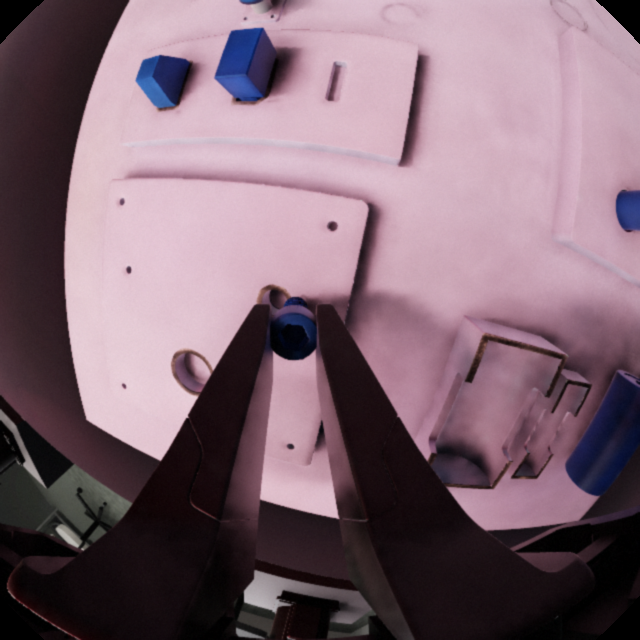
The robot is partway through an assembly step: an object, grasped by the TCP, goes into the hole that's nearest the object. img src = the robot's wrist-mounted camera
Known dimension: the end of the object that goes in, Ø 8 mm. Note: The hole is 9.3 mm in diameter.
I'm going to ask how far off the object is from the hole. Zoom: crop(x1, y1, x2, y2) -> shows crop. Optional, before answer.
crop(240, 270, 360, 390)
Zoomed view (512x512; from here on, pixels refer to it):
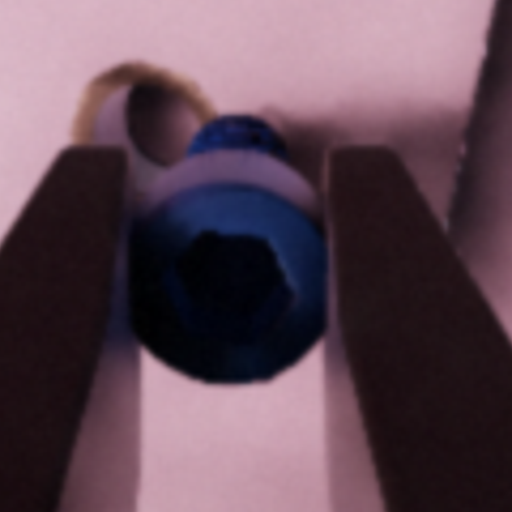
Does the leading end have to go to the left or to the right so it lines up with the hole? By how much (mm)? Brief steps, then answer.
Leading end at (237,162), hole at (146,140)
Gap along the axis ≈ 1.4 mm
Pushed straight in, it lands at (241,157)
Its miss has a component of 94.9 px to the right
Scale that way ≈ 12.1 px/mm
Offset = 94.9 / 12.1 = 7.8 mm
Final answer: left, 7.8 mm
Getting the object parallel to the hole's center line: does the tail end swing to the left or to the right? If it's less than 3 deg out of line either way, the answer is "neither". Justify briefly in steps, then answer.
Leading end at (237,162)
20 mm back along its center line: (231,244)
If it were straight, that would be at (166,237)
The difference has a component of 62.6 px to the right
At about 15.39 px/mm, that's 62.6 / 15.39 = 4.1 mm
Its tail end leans asin(4.1 / 20) = 12° that way, so its leading end points to the left
Final answer: left
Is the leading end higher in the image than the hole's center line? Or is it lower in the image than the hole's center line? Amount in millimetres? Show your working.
Leading end at (237,162), hole at (146,140)
Gap along the axis ≈ 1.4 mm
Pushed straight in, it lands at (241,157)
Its miss has a component of 14.6 px toward the bottom of the picture
Scale that way ≈ 12.22 px/mm
Offset = 14.6 / 12.22 = 1.2 mm
Final answer: lower, 1.2 mm
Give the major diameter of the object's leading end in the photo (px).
104 px
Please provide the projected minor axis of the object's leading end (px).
99 px
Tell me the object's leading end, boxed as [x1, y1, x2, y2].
[186, 112, 288, 211]
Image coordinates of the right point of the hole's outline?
(203,142)
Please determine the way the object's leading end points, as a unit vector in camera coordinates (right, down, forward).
[-0.06, -0.30, 0.95]
